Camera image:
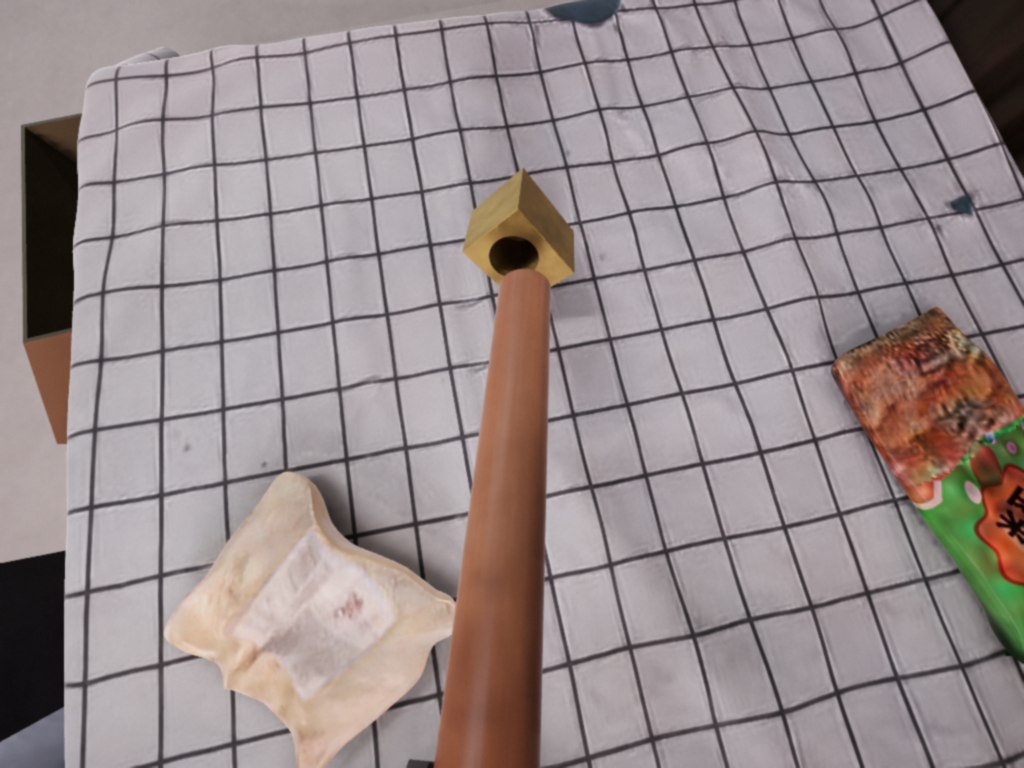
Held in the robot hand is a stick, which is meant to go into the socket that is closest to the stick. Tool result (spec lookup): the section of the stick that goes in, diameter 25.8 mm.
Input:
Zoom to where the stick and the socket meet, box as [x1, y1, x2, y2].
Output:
[340, 160, 660, 480]
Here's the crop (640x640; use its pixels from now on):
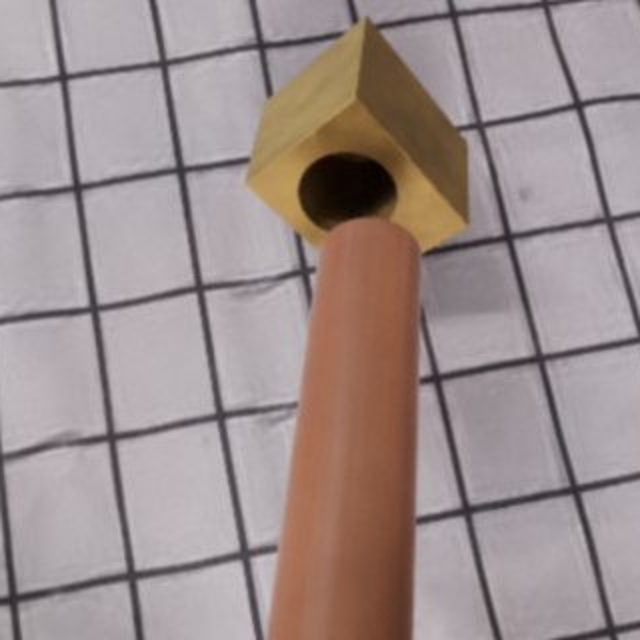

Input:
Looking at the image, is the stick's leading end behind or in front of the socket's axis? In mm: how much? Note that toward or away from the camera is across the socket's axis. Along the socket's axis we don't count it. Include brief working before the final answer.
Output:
Leading end at (370, 257), socket at (347, 196)
Gap along the axis ≈ 32.2 mm
Pushed straight in, it lands at (377, 177)
Its miss has a component of 22.6 px toward the viewer
Scale that way ≈ 3.06 px/mm
Offset = 22.6 / 3.06 = 7.4 mm
Answer: In front, 7.4 mm

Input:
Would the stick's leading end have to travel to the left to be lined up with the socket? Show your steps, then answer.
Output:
Leading end at (370, 257), socket at (347, 196)
Gap along the axis ≈ 32.2 mm
Pushed straight in, it lands at (377, 177)
Its miss has a component of 27.2 px to the right
Scale that way ≈ 3.61 px/mm
Offset = 27.2 / 3.61 = 7.5 mm
Answer: Yes

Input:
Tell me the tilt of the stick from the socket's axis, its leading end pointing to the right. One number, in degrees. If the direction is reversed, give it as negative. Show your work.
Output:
Leading end at (370, 257)
50 mm back along its center line: (357, 420)
If it were straight, that would be at (355, 419)
The difference has a component of 1.8 px to the right
At about 4.73 px/mm, that's 1.8 / 4.73 = 0.4 mm
Its back end leans asin(0.4 / 50) = 0° that way
Answer: 0
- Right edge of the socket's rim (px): (397, 202)
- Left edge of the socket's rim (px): (297, 191)
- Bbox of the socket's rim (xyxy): [298, 152, 397, 236]
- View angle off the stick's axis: 42°
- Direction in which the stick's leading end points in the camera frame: [0.07, -0.83, 0.56]
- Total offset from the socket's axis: 10.6 mm
